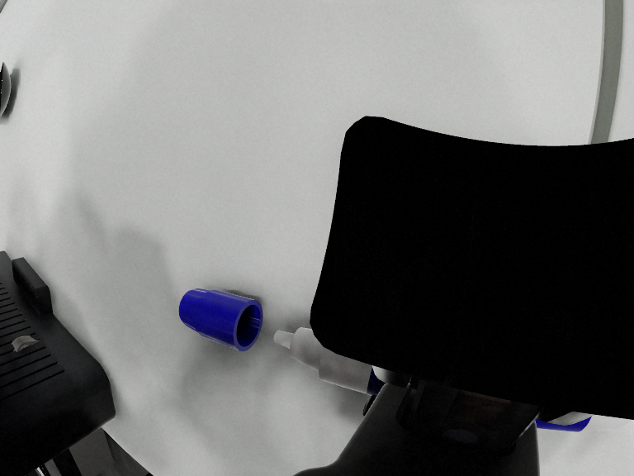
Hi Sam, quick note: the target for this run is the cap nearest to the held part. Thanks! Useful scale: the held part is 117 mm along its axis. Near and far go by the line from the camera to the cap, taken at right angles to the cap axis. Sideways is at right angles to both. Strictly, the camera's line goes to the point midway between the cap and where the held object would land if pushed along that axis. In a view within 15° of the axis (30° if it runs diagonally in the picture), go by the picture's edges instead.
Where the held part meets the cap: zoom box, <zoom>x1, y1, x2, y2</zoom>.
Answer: <zoom>190, 220, 380, 410</zoom>
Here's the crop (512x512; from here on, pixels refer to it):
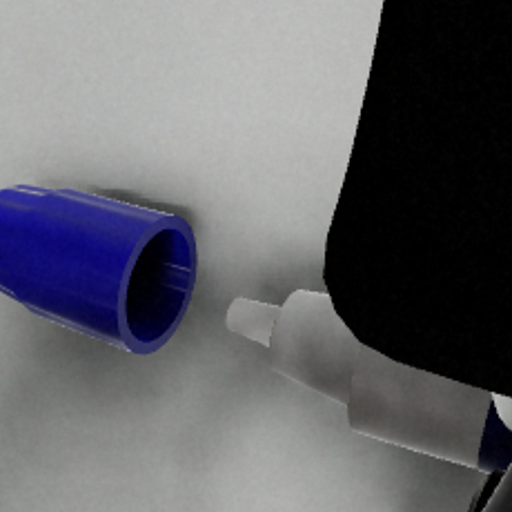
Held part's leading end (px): (234, 313)
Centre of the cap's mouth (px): (159, 285)
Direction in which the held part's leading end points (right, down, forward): [-0.91, -0.17, 0.37]
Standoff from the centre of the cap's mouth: 11.7 mm
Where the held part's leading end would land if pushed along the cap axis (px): (151, 288)
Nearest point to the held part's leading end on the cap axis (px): (241, 310)
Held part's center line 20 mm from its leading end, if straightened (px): (394, 356)

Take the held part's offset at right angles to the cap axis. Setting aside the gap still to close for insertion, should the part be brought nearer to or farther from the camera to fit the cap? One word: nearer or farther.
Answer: farther

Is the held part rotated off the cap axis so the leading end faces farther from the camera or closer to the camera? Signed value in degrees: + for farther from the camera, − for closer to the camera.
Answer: 0

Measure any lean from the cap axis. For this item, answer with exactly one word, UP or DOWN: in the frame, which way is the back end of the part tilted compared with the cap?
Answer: DOWN
